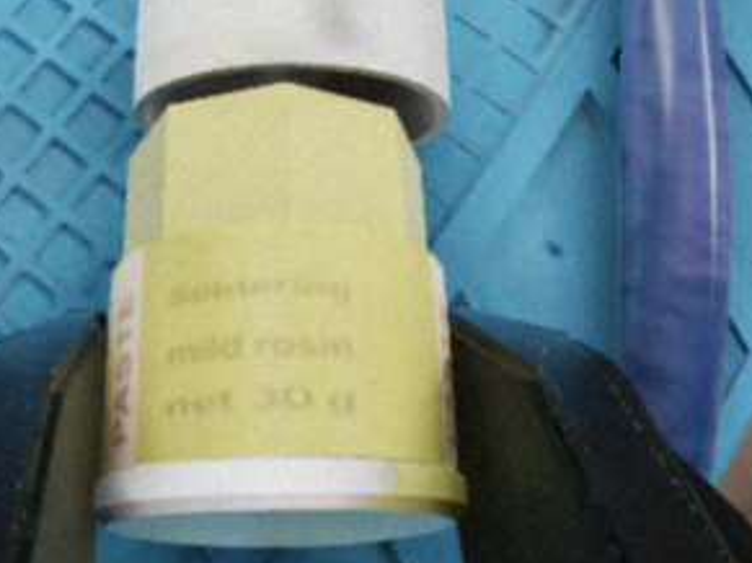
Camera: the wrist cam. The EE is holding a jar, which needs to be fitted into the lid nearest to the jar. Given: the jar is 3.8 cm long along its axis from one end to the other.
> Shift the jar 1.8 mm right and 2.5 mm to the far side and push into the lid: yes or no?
No. Swing the jar's back end 12 deg to the far side, pivoting on its leading end. Then make that move, and guide it straight in.
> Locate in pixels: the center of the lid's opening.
(291, 121)
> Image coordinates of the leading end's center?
(275, 160)
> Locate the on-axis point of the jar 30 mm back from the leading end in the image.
(279, 445)
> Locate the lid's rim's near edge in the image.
(293, 67)
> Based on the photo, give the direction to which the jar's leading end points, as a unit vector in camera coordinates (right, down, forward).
[0.00, -0.88, 0.47]
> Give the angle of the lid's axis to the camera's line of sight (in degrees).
72 deg
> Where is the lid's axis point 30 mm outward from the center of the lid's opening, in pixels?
(291, 400)
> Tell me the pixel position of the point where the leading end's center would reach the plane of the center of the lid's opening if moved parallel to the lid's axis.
(275, 114)
